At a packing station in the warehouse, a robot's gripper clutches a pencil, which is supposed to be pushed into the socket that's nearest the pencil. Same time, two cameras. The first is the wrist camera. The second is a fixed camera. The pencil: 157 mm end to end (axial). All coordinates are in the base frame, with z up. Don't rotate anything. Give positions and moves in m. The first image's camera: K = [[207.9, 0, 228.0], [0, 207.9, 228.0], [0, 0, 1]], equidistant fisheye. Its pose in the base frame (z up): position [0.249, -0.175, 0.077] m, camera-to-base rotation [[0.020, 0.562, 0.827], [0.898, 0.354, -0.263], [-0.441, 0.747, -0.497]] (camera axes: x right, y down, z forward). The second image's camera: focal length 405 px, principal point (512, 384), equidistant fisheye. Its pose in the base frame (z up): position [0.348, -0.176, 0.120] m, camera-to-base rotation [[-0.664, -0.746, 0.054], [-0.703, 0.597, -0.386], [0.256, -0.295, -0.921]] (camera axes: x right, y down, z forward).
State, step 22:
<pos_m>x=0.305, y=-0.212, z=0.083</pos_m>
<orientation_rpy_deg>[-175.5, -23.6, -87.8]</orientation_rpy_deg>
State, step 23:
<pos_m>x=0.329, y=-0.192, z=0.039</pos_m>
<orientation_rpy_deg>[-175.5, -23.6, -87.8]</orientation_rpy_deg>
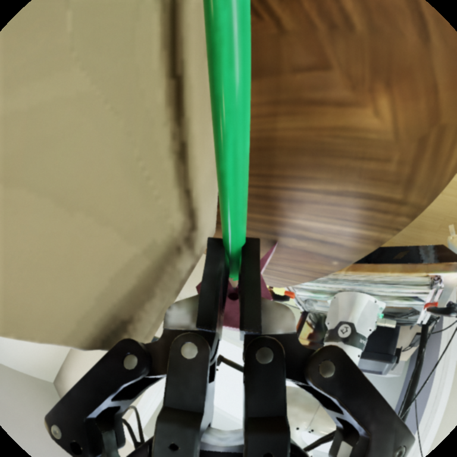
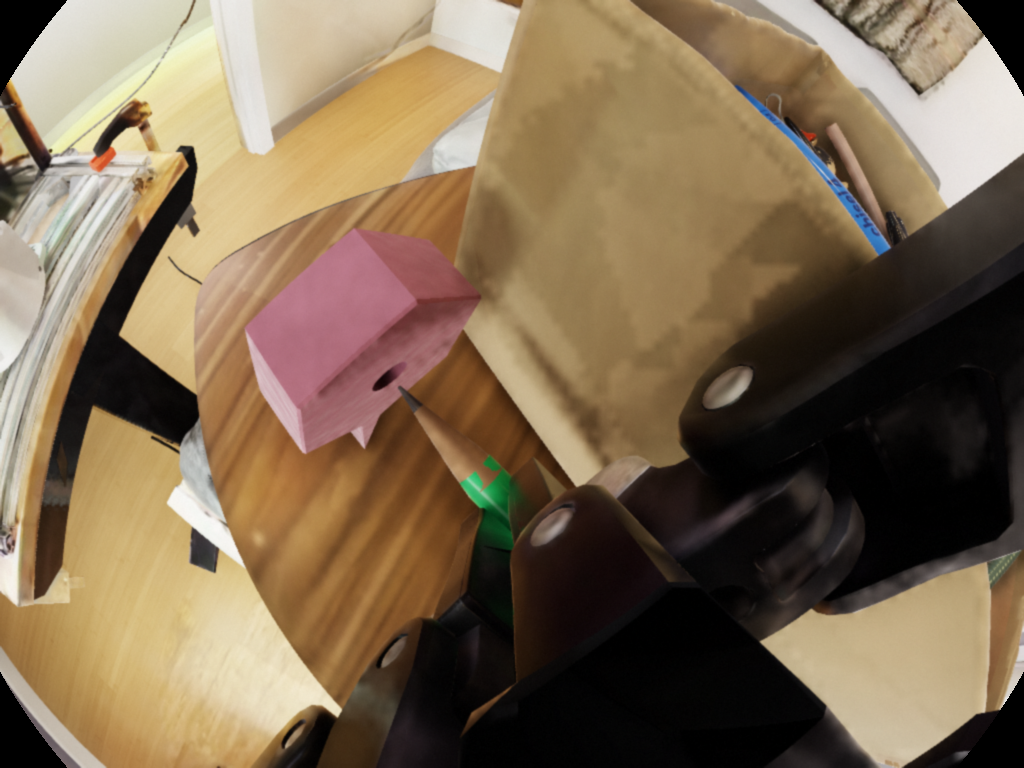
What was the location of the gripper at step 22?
x=0.305, y=-0.212, z=0.083
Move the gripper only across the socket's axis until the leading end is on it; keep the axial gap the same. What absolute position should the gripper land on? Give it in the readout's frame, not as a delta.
x=0.329, y=-0.192, z=0.041
